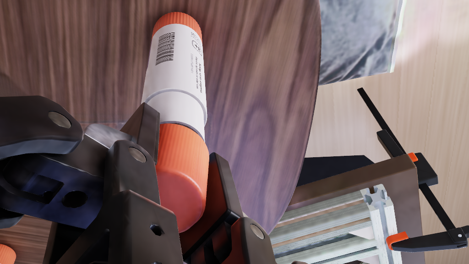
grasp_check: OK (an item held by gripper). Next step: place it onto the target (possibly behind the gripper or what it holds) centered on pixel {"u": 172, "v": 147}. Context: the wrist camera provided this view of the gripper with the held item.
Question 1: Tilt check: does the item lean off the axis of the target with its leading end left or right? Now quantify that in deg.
right, 5°
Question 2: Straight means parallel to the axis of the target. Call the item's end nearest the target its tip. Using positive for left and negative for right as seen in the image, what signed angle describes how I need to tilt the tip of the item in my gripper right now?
5°
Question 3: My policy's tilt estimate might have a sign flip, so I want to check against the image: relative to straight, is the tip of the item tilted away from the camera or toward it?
The tip is tilted away from the camera.
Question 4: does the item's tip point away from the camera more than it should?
yes
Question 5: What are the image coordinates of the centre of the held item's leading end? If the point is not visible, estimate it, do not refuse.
x=170, y=156
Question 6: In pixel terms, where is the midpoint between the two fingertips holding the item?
x=168, y=153
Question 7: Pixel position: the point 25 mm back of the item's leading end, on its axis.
x=161, y=203
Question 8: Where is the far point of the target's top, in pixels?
x=171, y=171
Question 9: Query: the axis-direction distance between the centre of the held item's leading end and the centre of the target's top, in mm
6 mm
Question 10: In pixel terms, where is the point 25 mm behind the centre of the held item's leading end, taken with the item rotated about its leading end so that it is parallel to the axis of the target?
x=168, y=210
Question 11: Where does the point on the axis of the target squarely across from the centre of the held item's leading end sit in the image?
x=171, y=157
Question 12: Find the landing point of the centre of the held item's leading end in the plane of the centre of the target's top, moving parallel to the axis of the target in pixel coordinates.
x=171, y=146
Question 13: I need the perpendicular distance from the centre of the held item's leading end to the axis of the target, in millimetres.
1 mm
